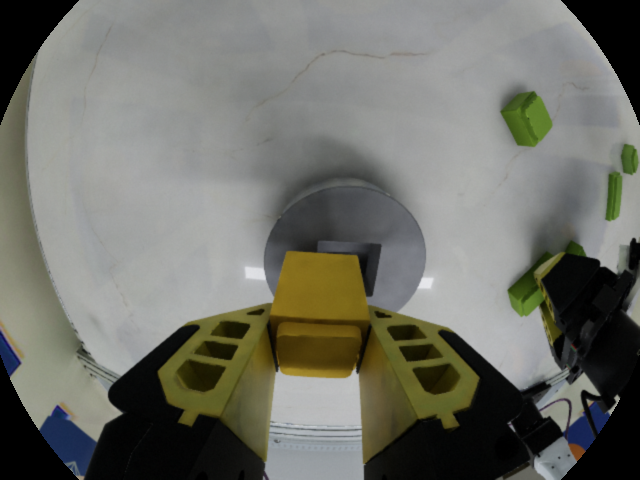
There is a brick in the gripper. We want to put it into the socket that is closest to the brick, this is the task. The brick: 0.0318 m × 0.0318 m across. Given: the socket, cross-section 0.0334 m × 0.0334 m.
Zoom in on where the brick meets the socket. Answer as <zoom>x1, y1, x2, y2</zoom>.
<zoom>240, 170, 480, 410</zoom>
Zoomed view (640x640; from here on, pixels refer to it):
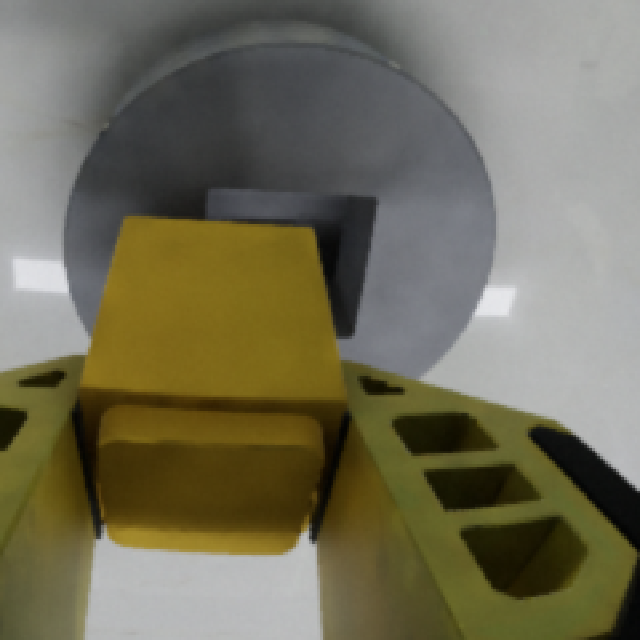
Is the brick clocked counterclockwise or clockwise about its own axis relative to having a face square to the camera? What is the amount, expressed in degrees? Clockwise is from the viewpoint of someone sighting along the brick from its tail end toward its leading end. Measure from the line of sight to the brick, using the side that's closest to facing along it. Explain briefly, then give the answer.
Across its leading end, its midline runs from (124, 290) to (301, 301)
Square to the camera, that would run from (124, 292) to (302, 299)
So it's rolled about 2° clockwise
Answer: Clockwise, 2 deg
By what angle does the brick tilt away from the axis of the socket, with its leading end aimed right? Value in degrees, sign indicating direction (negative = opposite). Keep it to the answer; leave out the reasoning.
1
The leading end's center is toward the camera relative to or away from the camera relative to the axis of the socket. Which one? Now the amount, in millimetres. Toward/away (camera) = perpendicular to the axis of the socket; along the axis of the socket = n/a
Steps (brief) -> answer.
Leading end at (213, 296), socket at (285, 269)
Gap along the axis ≈ 15.3 mm
Pushed straight in, it lands at (214, 256)
Its miss has a component of 18.8 px toward the camera
Scale that way ≈ 4.37 px/mm
Offset = 18.8 / 4.37 = 4.3 mm
Answer: Toward, 4.3 mm
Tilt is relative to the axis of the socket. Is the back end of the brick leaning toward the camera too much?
No
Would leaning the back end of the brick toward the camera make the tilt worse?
No
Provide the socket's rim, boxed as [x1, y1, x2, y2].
[199, 187, 378, 338]
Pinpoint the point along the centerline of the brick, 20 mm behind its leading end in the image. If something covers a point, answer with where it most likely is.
(210, 377)
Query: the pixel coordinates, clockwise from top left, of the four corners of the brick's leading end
(123, 214), (315, 226), (289, 364), (126, 354)
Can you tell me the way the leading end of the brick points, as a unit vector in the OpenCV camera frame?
[0.02, -0.48, 0.88]
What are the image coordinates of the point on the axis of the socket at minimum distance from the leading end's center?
(293, 310)
